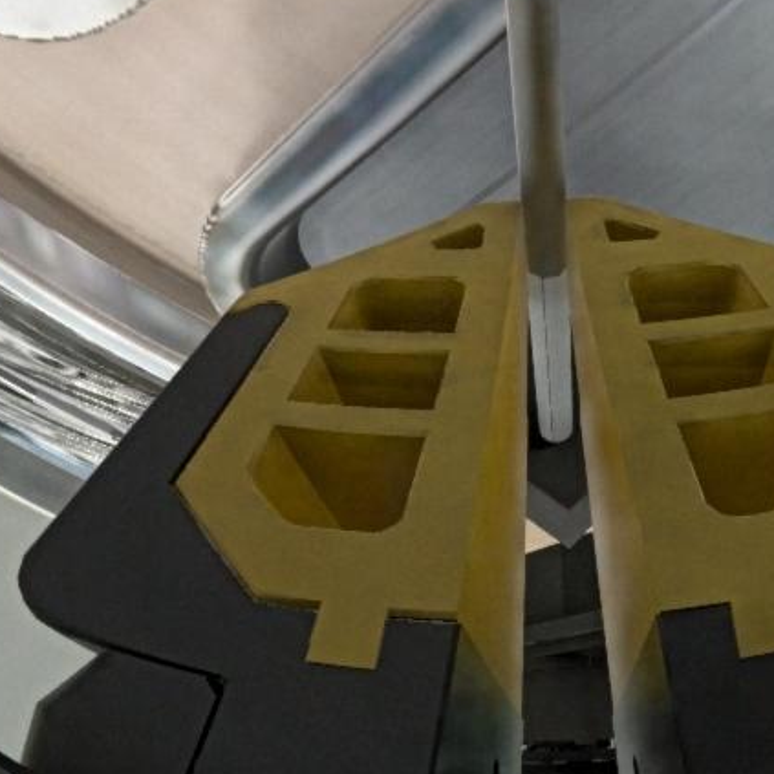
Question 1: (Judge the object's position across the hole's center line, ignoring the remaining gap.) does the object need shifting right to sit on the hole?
no
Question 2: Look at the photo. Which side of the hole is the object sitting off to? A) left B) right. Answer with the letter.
B
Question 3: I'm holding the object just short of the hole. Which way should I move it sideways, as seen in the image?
Left.
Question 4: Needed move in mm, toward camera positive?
-1.7 mm
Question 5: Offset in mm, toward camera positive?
1.7 mm
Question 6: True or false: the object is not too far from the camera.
True
